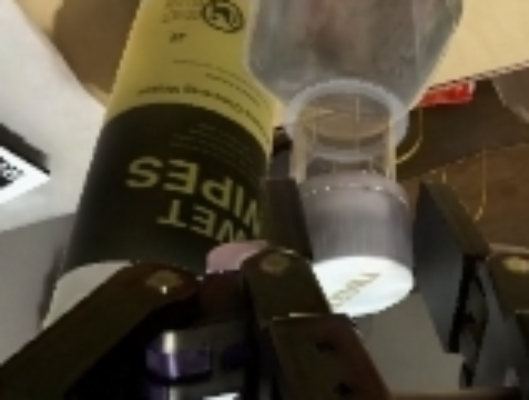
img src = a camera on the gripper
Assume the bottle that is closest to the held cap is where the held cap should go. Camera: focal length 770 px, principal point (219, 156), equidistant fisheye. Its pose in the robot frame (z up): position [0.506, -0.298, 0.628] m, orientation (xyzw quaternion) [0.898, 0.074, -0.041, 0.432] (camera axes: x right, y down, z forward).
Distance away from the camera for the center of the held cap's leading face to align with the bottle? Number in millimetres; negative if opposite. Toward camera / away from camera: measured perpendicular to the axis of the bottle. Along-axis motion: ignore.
0.3
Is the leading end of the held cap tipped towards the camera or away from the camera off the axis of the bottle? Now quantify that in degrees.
2° towards
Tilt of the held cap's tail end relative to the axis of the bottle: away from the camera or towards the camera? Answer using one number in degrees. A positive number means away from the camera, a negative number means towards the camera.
2
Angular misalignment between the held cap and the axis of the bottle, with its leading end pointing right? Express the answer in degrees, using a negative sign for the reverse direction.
-8
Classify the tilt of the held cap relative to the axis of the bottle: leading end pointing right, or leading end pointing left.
left
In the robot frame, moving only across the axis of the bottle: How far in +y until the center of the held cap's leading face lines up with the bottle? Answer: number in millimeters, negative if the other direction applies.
-0.3
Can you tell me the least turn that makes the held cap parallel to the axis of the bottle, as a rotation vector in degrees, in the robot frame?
[-1, -8, 0]
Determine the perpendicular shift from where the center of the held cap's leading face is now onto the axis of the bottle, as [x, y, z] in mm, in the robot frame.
[0.0, -0.3, 0.0]
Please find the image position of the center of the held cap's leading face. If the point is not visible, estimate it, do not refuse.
(342, 209)
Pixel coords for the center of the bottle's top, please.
(343, 184)
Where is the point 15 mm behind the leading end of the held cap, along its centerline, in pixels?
(347, 264)
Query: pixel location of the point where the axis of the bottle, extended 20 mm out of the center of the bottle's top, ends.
(339, 253)
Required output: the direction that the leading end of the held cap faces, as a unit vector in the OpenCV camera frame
[0.00, -0.79, 0.61]
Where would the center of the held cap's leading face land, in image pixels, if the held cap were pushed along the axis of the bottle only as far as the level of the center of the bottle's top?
(343, 184)
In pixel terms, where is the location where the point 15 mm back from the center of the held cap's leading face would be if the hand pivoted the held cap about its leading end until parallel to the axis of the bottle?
(339, 263)
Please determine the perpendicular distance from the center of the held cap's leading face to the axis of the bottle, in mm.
0.3
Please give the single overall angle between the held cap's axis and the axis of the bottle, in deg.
8
